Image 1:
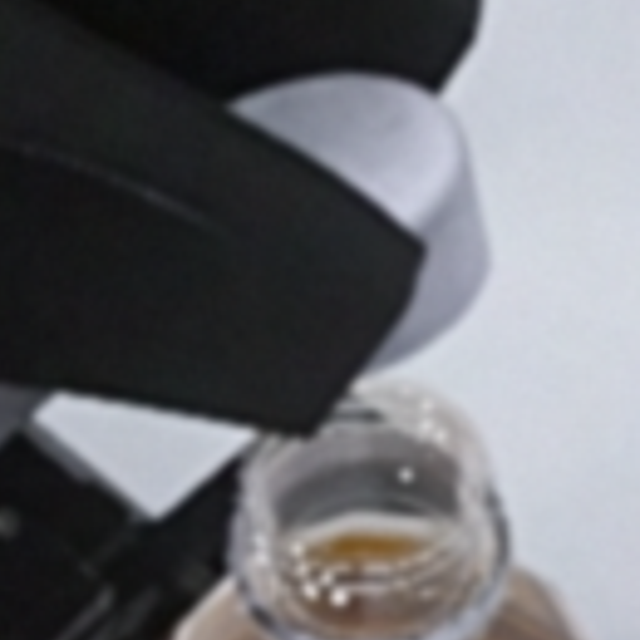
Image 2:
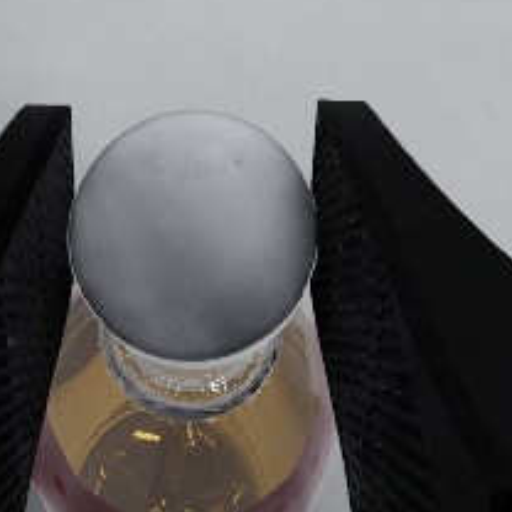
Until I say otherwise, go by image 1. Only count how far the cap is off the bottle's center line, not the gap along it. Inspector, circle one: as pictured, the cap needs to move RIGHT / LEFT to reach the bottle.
Right
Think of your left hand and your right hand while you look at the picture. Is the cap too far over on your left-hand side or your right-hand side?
It's too far over on the left-hand side.
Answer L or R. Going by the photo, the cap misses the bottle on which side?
L
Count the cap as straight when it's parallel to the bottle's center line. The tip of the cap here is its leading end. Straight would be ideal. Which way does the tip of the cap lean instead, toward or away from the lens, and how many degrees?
Toward the lens, 7°
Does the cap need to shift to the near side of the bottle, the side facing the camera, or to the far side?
near
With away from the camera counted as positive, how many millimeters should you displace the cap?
-1.8 mm
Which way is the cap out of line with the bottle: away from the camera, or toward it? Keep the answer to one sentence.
It is out of line away from the camera.
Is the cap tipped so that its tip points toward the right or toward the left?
Its tip points toward the right.
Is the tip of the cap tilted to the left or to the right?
The tip is tilted to the right.
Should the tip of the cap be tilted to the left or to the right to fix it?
The tip should be tilted to the left.
